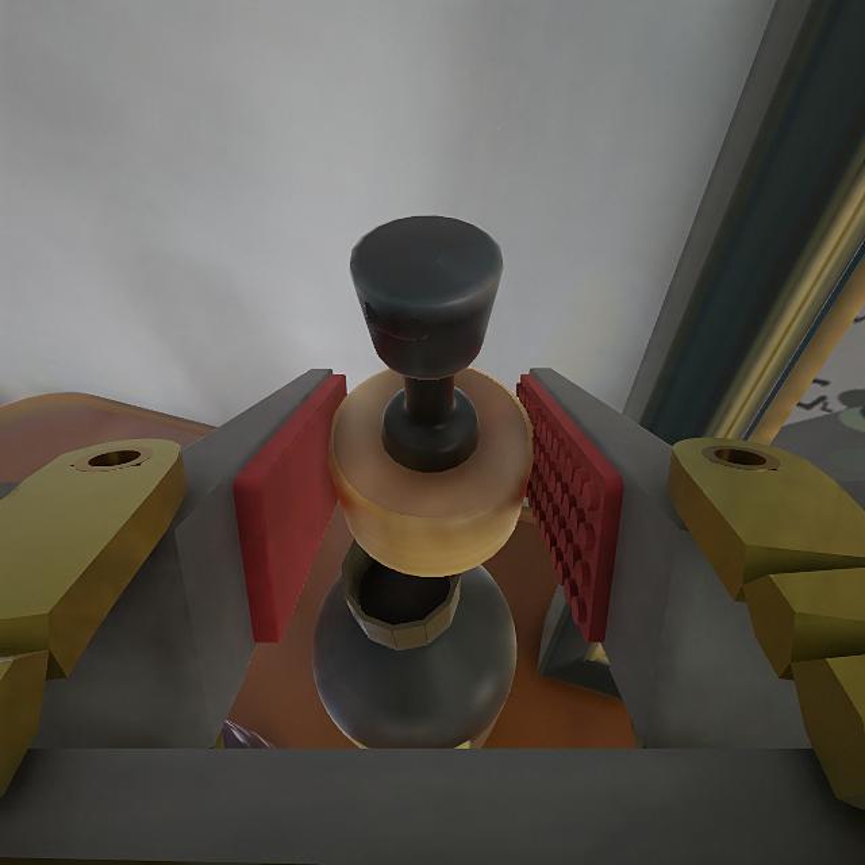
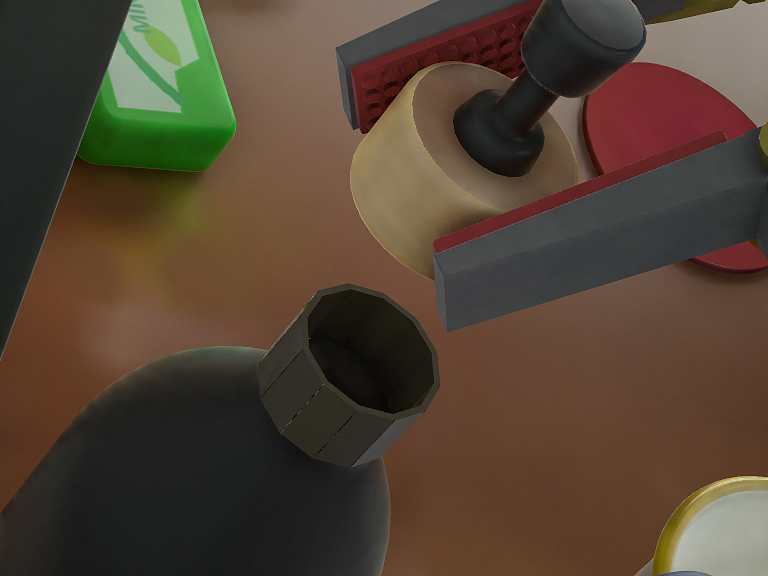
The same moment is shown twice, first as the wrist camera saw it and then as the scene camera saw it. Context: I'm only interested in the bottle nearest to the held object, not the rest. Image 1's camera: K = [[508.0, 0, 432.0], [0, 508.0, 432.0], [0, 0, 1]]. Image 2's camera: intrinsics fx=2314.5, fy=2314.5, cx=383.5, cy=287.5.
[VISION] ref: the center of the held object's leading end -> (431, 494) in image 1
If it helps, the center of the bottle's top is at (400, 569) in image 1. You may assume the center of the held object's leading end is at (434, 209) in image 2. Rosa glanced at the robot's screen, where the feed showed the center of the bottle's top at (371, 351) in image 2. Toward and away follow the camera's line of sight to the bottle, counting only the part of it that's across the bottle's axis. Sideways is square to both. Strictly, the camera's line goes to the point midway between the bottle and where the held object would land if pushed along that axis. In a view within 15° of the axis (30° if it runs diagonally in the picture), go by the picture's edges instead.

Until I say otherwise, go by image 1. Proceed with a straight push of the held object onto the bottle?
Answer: Not yet. Shift the held object 9.5 mm left and 1.0 mm closer to the camera. Then slide it straight on.
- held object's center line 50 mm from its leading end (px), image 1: (427, 304)
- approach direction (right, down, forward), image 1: [0.03, 0.60, 0.80]
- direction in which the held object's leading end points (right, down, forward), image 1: [0.01, 0.61, 0.79]
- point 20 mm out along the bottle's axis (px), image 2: (422, 295)
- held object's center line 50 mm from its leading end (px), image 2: (577, 40)
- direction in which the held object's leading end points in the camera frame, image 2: [-0.48, 0.56, 0.67]
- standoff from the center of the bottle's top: 35.1 mm
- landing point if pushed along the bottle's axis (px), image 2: (345, 311)
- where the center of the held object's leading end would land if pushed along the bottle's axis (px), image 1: (435, 560)

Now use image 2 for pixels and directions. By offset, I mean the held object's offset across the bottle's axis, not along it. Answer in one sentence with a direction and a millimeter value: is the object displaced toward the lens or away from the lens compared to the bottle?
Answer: It is displaced 3.4 mm away from the lens.
